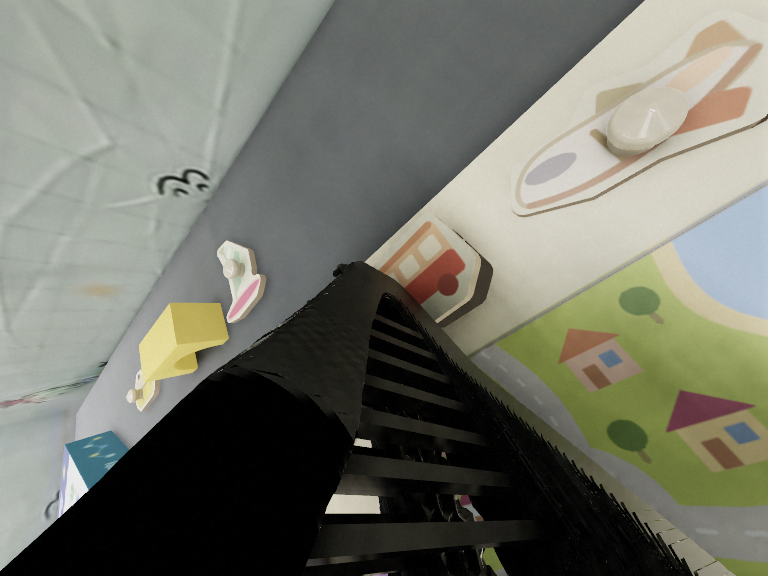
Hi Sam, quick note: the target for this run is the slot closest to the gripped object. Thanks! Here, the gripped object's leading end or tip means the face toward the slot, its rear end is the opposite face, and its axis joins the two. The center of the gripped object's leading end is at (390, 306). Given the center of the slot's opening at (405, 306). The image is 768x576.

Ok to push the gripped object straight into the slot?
Not yet. Tilt the gripped object's rear end 9 deg toward the camera, pivoting on its leading end. Then push it straight in.
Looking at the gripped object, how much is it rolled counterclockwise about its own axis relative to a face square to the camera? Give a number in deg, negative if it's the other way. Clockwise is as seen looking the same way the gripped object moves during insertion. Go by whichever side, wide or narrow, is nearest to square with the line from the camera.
35
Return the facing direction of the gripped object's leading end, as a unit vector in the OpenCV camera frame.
[0.64, 0.07, 0.76]
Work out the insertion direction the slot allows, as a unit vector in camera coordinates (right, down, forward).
[0.51, 0.07, 0.86]
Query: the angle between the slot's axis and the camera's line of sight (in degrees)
25 deg
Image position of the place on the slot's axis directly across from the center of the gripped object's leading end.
(391, 307)
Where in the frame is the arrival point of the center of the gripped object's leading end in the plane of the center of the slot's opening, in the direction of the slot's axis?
(404, 306)
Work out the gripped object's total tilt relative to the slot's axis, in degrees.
9 deg
